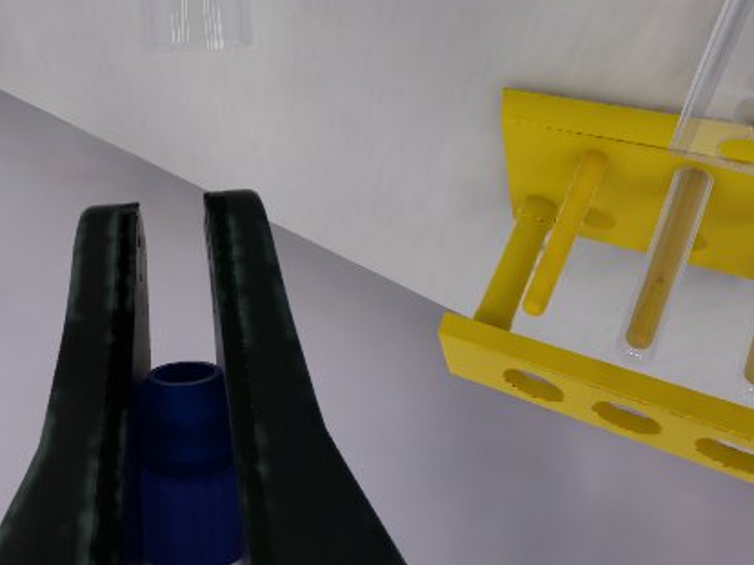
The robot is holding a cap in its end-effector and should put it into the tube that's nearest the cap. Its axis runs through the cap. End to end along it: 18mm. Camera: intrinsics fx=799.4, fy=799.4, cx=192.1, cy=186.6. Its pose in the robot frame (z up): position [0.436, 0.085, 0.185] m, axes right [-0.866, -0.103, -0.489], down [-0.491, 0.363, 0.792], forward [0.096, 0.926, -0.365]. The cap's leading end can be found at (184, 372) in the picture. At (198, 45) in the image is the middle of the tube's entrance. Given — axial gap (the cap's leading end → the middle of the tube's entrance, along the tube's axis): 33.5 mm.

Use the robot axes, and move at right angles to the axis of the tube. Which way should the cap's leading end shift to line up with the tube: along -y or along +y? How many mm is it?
+y, 6.9 mm

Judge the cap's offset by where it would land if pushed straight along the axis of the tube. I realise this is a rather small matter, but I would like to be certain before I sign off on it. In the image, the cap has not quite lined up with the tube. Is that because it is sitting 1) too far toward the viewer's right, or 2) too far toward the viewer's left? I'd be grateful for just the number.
2

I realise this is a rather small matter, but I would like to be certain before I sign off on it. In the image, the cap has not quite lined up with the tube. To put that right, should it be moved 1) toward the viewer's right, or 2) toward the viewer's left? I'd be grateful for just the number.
1

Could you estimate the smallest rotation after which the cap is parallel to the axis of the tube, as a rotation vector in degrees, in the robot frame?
[1, 0, 0]

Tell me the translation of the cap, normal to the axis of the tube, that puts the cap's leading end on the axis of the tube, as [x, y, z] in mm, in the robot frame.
[-2.0, 6.9, -5.5]

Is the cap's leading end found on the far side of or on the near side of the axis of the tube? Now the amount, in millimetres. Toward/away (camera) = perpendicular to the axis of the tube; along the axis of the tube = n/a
near side, 8.2 mm

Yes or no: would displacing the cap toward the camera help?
No

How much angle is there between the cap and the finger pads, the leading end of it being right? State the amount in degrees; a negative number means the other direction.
-0.3

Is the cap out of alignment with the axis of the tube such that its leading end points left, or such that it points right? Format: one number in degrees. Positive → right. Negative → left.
-0.2

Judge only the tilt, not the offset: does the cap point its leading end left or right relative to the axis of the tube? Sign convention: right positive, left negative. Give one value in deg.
-0.2

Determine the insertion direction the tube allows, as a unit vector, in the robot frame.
[0.54, -0.42, -0.73]
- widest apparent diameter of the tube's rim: 94 px
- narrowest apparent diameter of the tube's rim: 9 px
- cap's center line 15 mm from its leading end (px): (194, 513)
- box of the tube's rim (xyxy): [151, 40, 245, 51]
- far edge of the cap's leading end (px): (184, 357)
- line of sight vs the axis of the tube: 84.4 degrees
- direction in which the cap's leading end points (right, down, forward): [-0.07, -0.99, -0.09]
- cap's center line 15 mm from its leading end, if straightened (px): (194, 514)
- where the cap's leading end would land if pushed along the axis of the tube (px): (161, 40)
